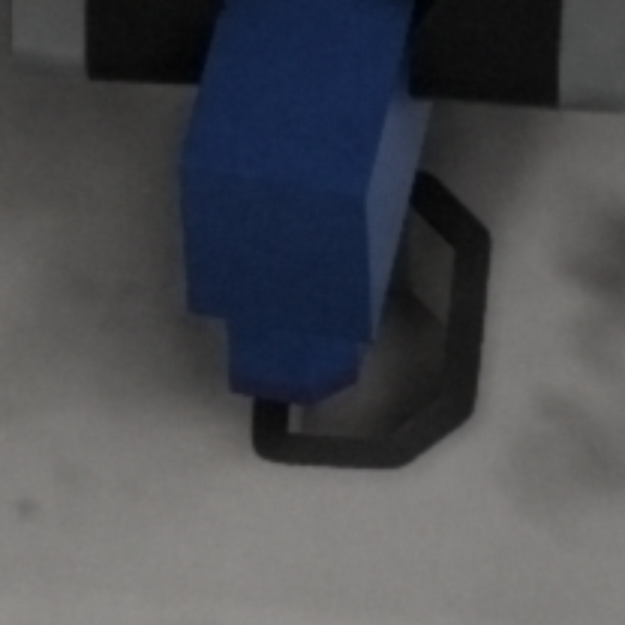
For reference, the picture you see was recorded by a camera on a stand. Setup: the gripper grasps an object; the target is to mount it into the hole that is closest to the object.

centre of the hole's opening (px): (373, 315)
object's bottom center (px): (318, 293)
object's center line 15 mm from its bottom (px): (313, 158)
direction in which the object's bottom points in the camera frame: [0.01, 0.59, 0.81]
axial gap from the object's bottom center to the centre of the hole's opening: 3.4 mm
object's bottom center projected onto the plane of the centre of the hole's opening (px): (319, 320)
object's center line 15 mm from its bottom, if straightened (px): (313, 171)
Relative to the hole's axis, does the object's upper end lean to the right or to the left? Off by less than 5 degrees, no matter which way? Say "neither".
neither
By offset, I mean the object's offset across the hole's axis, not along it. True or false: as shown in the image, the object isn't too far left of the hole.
False
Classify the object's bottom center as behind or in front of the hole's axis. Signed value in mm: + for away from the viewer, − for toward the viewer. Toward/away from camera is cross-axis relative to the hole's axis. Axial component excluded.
-0.3
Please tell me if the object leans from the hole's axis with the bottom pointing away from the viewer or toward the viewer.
toward
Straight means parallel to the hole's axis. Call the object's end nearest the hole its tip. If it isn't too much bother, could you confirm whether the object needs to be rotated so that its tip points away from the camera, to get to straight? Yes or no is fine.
Yes
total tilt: 3.8 degrees
